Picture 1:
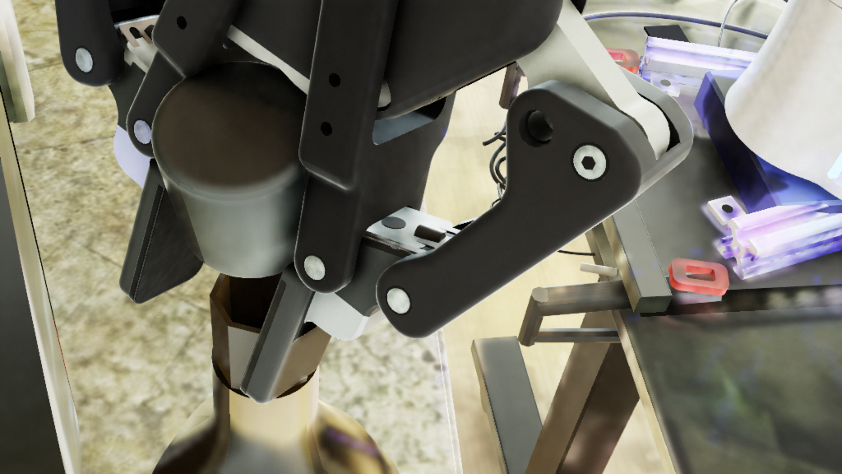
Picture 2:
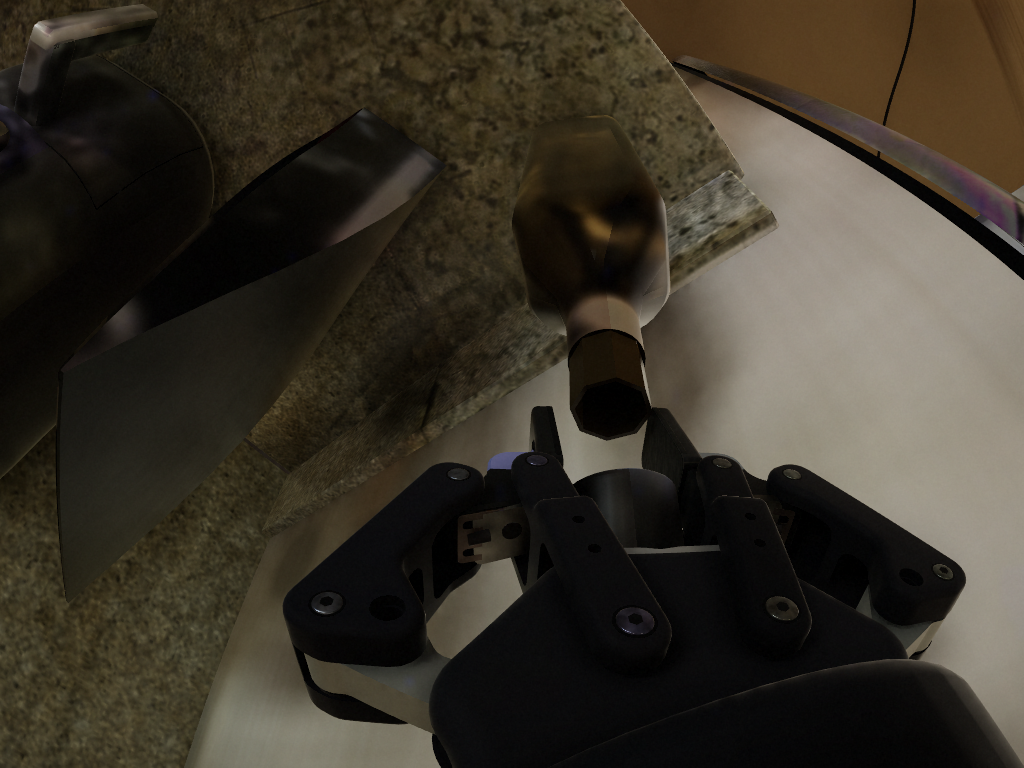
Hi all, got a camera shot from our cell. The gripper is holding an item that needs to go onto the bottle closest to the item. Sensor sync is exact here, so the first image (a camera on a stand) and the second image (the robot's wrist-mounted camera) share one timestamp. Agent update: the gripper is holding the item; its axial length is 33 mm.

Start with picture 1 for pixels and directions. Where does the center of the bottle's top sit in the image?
[265, 292]
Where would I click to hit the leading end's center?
[256, 215]
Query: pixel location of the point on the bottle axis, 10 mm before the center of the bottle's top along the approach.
[265, 264]
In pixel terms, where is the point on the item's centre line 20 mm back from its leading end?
[244, 162]
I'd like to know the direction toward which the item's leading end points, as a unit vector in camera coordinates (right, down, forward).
[-0.03, 0.49, 0.87]
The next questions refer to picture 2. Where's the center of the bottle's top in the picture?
[611, 411]
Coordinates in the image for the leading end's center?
[619, 493]
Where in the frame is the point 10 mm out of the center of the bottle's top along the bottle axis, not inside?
[613, 433]
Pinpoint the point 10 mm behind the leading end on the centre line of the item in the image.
[622, 527]
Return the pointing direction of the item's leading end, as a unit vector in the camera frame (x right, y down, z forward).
[0.02, -0.78, 0.63]
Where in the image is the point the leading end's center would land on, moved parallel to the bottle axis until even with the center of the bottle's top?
[612, 419]
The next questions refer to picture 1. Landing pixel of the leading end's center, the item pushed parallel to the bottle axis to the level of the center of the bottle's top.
[257, 303]
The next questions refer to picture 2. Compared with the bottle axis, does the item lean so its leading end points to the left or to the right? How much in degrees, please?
left, 0.8 deg
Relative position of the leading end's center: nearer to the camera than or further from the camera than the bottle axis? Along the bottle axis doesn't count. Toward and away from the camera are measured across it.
further
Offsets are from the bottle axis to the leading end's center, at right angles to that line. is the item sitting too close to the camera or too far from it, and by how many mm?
too far from the camera, 3.7 mm
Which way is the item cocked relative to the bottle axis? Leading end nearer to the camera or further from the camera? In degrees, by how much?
nearer, 13.1 deg
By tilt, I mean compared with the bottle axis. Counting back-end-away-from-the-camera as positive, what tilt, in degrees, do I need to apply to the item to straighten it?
-13.1 degrees
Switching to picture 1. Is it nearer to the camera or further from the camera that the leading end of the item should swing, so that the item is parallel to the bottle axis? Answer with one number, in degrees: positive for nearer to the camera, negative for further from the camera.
11.7
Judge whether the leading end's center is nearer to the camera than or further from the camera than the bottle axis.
nearer
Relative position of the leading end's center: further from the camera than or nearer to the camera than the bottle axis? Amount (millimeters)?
nearer, 3.2 mm
